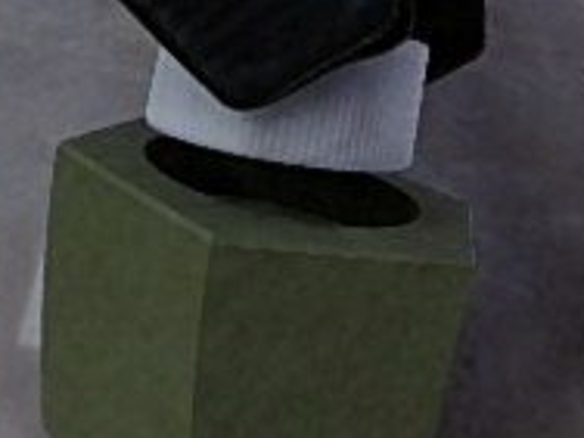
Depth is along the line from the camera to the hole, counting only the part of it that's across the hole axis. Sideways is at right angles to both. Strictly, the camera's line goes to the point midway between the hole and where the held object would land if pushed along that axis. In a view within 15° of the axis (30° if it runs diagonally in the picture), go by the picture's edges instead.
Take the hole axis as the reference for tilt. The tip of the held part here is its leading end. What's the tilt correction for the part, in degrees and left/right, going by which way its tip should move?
4° left
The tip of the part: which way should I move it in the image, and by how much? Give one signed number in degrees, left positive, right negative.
4°
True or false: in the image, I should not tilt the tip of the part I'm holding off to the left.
False
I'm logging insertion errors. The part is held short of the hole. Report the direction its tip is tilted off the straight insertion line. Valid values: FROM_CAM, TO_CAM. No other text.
TO_CAM
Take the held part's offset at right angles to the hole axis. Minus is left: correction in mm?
1.3 mm
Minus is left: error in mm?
-1.3 mm
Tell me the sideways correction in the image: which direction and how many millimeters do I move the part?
Right, 1.3 mm
